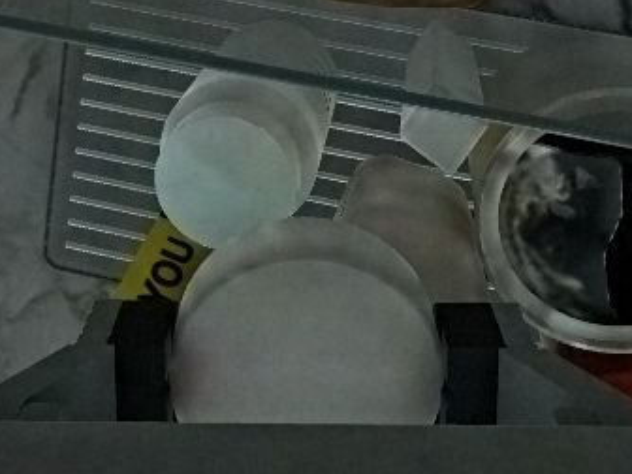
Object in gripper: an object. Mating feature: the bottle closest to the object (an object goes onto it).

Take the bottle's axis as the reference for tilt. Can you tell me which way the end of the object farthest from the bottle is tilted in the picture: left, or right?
Right
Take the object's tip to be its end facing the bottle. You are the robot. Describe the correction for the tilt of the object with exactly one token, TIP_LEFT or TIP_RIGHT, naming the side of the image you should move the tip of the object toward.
TIP_RIGHT
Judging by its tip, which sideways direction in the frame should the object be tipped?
Right
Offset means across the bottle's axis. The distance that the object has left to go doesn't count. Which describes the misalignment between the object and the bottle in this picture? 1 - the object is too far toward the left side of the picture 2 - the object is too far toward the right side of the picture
2
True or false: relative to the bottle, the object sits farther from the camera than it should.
False
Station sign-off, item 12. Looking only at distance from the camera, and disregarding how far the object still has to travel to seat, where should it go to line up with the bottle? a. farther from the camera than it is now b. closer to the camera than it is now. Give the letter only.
a
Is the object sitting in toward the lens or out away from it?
in
